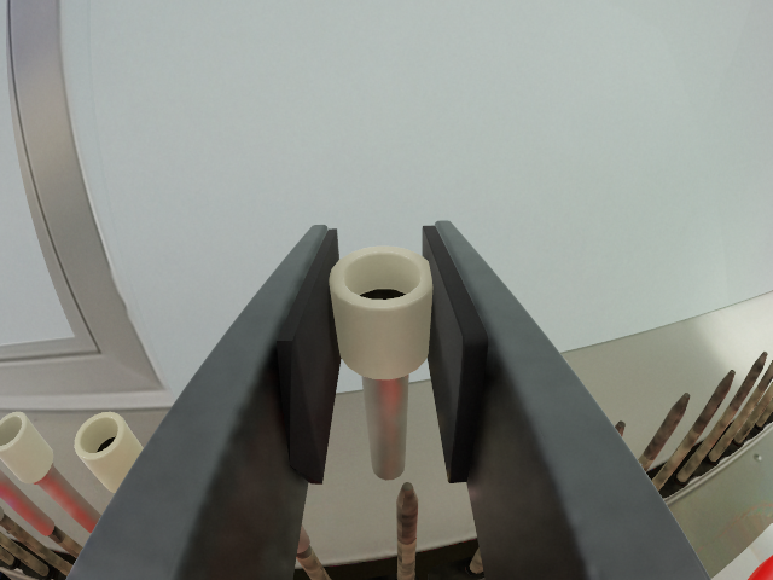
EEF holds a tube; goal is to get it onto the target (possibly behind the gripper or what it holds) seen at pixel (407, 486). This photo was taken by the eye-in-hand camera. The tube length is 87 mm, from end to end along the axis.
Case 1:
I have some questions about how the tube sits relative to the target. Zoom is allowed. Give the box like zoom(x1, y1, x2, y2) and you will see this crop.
zoom(300, 390, 430, 520)
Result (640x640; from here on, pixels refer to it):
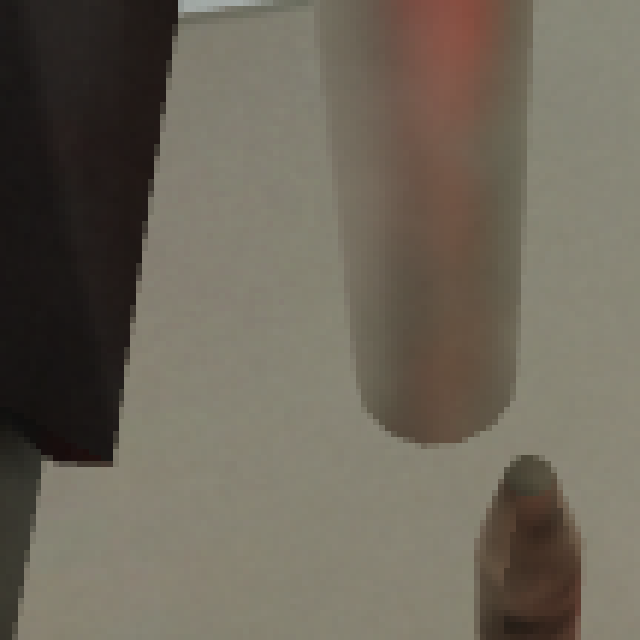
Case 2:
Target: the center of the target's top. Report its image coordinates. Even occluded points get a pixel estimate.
(528, 476)
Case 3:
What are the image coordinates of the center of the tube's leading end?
(436, 373)
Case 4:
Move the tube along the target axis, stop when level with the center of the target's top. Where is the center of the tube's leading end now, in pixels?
(440, 438)
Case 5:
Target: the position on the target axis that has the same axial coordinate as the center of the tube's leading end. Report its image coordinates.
(529, 412)
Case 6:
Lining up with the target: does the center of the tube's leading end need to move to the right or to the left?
Right
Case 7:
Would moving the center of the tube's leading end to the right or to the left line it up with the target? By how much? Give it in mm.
Right, 7 mm
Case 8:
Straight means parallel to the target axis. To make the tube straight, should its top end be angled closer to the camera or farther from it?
It should be angled farther from the camera.
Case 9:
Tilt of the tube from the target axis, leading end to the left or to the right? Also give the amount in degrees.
Left, 1°
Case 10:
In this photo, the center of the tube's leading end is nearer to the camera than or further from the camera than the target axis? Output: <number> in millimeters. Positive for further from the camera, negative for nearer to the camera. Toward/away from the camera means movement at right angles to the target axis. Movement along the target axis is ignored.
4
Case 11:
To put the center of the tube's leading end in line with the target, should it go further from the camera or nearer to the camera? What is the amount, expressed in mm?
Nearer, 4 mm
